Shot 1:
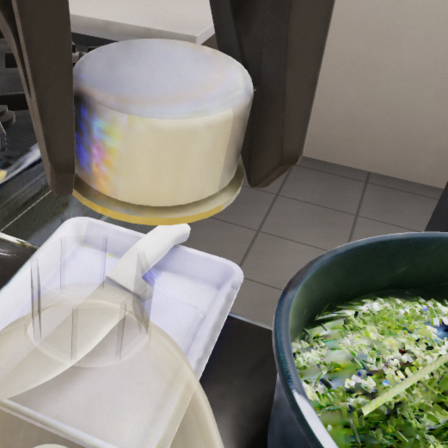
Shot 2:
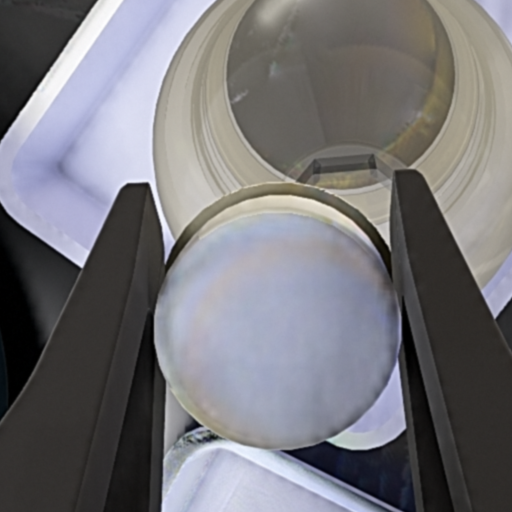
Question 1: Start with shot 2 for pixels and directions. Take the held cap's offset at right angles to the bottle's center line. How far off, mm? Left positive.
10 mm
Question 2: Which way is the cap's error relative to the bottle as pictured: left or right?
Left
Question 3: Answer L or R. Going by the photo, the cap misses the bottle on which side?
L
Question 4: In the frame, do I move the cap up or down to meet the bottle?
up
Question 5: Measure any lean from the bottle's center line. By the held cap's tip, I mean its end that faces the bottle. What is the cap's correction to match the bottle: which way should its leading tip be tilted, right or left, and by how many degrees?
Right, 2 degrees
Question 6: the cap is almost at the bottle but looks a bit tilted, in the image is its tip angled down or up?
its tip is angled down.
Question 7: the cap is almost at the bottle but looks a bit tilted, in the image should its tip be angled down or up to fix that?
its tip should be angled up.
